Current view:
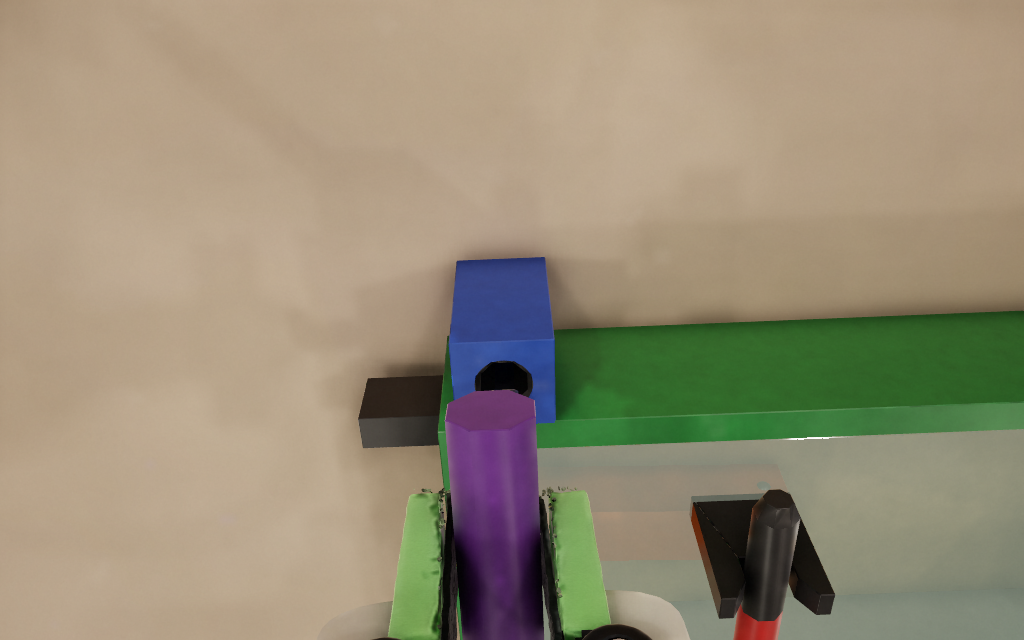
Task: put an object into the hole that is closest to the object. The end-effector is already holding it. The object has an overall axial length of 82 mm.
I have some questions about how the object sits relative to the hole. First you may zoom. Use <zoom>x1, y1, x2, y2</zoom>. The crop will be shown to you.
<zoom>410, 320, 580, 490</zoom>
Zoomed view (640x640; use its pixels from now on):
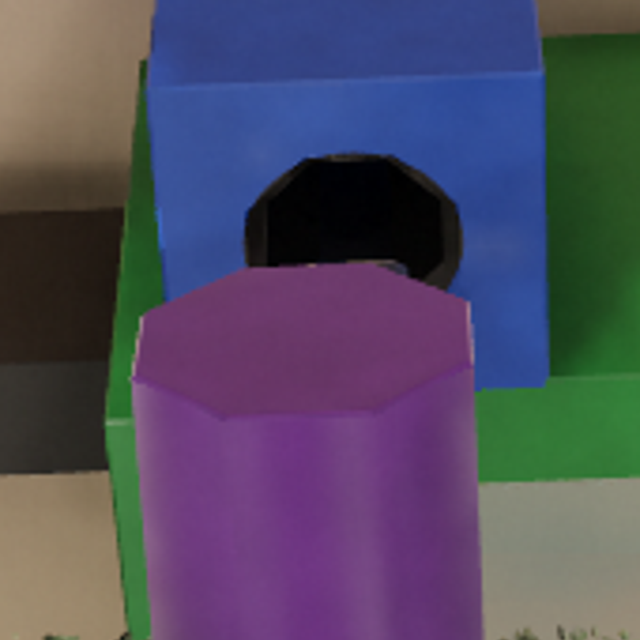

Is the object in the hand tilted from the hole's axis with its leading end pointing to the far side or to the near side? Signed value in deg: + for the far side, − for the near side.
10.7

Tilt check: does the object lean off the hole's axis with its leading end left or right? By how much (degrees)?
0.8° right

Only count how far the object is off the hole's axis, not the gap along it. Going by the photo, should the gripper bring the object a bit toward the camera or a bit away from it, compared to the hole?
A bit toward the camera, 1.6 mm.

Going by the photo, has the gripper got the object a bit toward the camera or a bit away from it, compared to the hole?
A bit away from the camera, 1.6 mm.

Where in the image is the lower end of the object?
(353, 299)

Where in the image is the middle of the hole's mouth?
(353, 244)

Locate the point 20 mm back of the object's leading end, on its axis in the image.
(350, 433)

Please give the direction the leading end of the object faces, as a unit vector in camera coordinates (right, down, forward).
[0.00, -0.34, 0.94]

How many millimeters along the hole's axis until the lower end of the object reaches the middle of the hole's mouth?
4.5 mm

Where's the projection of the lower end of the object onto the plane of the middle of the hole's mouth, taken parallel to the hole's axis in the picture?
(352, 262)

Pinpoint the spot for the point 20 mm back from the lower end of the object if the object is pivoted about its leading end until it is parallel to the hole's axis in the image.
(355, 481)
